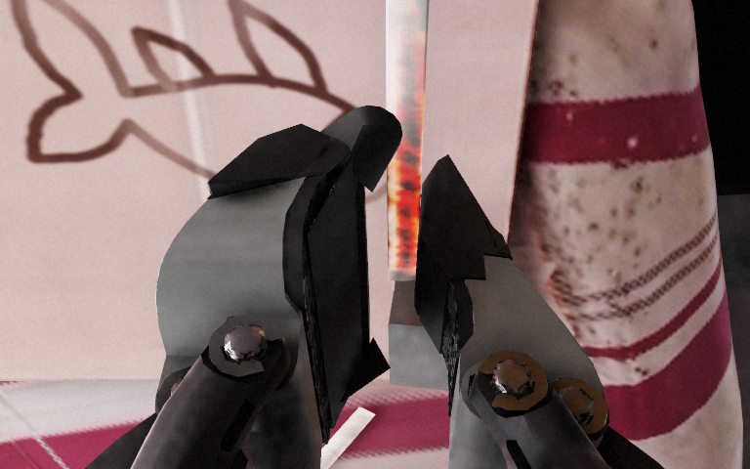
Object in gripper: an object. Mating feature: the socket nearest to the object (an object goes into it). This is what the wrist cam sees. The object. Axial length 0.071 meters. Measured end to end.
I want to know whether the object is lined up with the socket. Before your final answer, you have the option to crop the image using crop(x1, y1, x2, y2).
crop(300, 160, 480, 340)
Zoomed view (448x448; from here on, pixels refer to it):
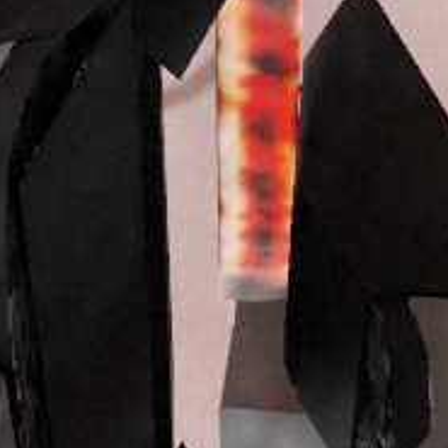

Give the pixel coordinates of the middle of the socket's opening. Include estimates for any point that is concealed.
(333, 338)

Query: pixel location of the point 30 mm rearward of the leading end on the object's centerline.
(258, 38)

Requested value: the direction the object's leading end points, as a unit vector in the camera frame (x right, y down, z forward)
[0.02, 0.70, 0.71]

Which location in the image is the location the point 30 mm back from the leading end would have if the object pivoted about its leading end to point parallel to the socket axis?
(255, 41)

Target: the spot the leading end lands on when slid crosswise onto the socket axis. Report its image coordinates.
(335, 284)

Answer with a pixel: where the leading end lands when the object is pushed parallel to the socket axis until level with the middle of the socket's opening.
(255, 350)

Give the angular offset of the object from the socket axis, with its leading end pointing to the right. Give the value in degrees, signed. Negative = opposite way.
0

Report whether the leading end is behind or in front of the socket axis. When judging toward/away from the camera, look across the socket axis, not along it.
in front

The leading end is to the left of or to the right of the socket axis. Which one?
left

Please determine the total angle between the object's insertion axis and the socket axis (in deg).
1°
